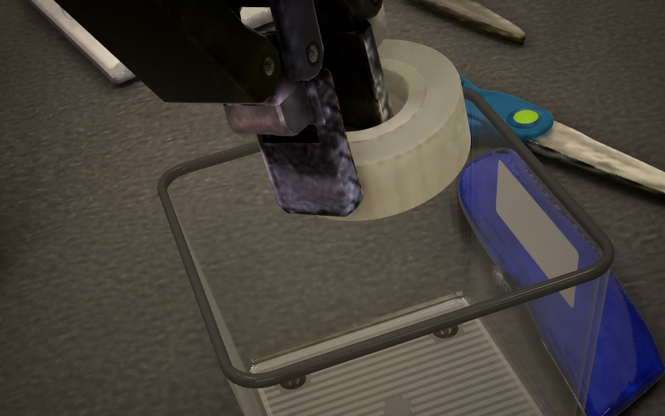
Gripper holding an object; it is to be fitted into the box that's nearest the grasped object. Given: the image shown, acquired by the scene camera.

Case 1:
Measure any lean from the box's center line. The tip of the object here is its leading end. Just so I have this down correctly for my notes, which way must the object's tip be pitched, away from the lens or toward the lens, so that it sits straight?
Toward

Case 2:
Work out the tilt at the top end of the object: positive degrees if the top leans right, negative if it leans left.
-4.3°

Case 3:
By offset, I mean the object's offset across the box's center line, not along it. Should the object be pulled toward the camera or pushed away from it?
pulled

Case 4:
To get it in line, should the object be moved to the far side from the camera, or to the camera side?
To the camera side, 18.8 mm.

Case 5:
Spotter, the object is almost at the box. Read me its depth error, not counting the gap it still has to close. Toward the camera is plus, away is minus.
-18.8 mm

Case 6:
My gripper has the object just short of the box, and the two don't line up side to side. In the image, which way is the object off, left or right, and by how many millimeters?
Right, 4.2 mm

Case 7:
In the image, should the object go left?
Yes
